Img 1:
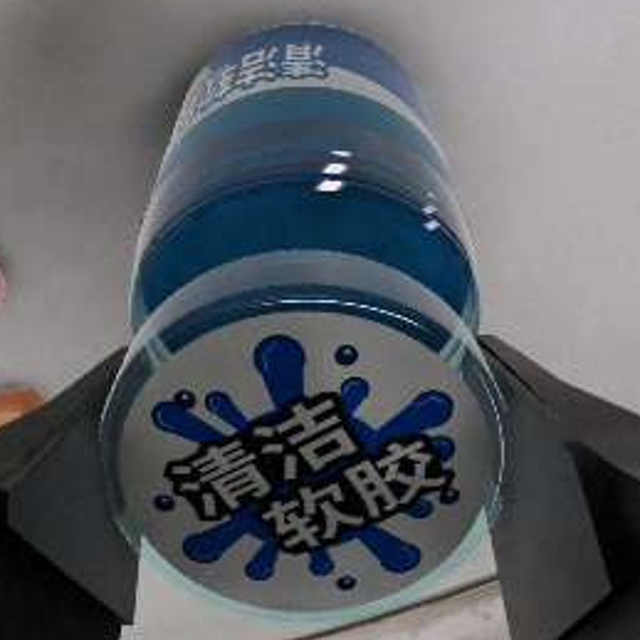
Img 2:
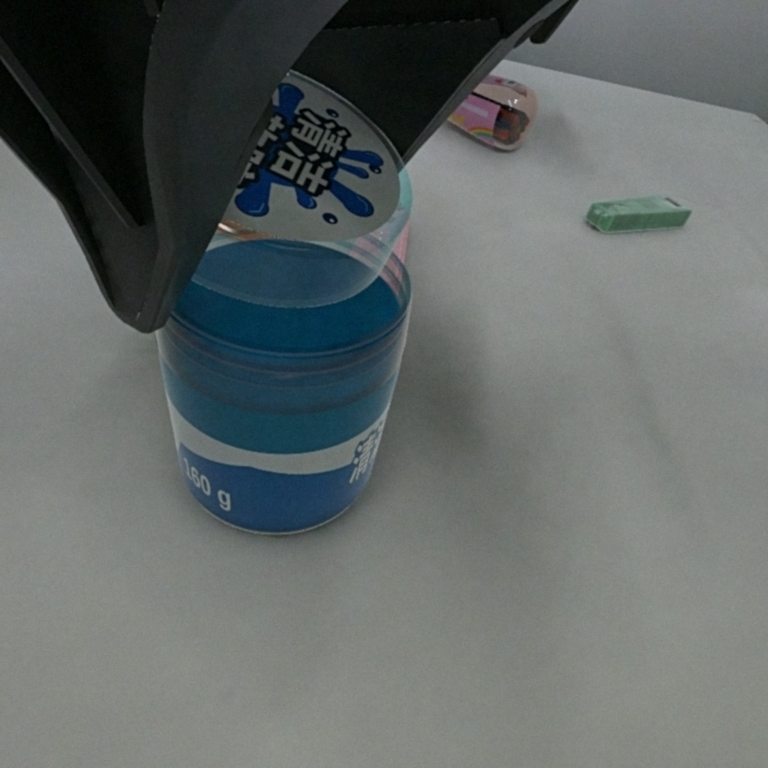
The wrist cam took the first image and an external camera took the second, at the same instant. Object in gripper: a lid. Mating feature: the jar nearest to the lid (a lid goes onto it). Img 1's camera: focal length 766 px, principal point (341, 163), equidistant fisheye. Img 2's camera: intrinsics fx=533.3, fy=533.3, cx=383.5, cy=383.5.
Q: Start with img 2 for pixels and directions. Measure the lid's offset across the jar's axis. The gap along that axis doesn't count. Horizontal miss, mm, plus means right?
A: -6.7 mm

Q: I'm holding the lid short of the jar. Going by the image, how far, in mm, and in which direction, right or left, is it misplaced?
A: 6.7 mm, left

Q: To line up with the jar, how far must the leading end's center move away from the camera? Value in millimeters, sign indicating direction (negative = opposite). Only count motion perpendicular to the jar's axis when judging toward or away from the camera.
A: -7.2

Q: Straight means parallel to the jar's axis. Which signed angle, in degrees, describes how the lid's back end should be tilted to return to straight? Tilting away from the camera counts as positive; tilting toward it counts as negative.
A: +12°

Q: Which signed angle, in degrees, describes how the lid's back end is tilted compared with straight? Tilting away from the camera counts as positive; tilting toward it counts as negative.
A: -12°

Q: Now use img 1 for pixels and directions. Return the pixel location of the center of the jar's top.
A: (305, 333)

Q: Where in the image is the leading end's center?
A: (304, 429)

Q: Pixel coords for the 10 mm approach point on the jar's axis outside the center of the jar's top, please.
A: (306, 373)

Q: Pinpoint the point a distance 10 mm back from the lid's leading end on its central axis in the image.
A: (305, 461)

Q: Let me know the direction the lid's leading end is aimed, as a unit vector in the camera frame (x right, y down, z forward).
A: [-0.05, -0.21, 0.98]

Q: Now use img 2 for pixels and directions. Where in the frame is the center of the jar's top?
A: (288, 268)

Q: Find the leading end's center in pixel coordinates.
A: (262, 199)

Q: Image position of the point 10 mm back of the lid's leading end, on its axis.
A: (272, 164)

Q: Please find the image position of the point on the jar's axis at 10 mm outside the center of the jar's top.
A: (290, 232)

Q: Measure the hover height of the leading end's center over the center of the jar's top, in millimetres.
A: 13.9

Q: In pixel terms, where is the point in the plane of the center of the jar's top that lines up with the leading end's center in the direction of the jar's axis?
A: (262, 251)

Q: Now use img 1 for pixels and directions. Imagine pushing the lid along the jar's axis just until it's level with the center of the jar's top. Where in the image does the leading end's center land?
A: (303, 372)

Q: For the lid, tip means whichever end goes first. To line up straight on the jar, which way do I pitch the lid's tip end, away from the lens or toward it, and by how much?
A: Toward the lens, 17°

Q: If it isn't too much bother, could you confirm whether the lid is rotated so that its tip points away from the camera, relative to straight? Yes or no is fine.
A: Yes
